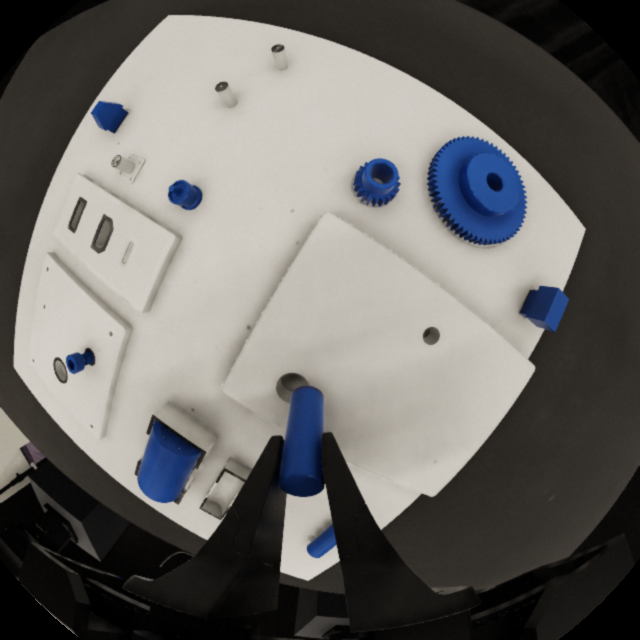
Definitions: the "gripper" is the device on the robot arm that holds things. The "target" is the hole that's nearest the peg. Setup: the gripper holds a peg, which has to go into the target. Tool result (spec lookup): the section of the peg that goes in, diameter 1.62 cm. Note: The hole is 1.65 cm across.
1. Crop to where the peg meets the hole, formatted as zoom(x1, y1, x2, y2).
zoom(230, 310, 400, 480)
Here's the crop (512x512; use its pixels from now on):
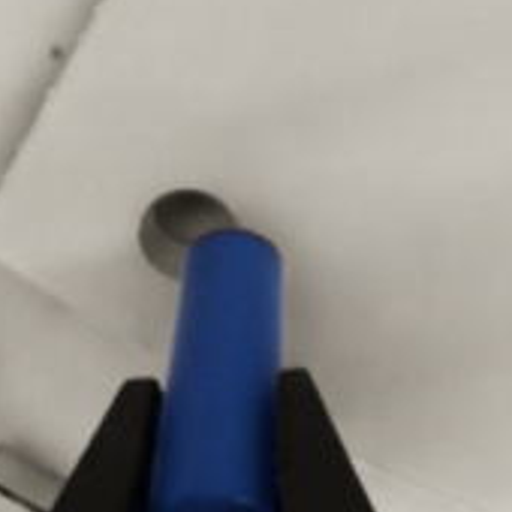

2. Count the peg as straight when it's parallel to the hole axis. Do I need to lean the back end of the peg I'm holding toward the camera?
Yes.

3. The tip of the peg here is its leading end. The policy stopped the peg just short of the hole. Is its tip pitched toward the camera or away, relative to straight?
Its tip is pitched toward the camera.

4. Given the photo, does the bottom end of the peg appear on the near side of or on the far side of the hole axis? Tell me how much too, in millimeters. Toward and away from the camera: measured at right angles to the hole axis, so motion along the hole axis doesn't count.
Far side, 0.8 mm
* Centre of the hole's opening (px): (188, 237)
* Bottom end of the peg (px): (233, 265)
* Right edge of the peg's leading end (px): (282, 274)
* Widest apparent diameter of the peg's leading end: 101 px
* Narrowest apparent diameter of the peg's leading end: 75 px
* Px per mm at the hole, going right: 6.1
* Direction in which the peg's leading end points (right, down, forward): [0.01, -0.40, 0.91]
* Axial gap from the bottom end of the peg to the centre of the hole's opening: 4.6 mm
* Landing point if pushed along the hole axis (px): (235, 253)
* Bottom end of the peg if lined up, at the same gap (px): (185, 248)
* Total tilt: 15 degrees
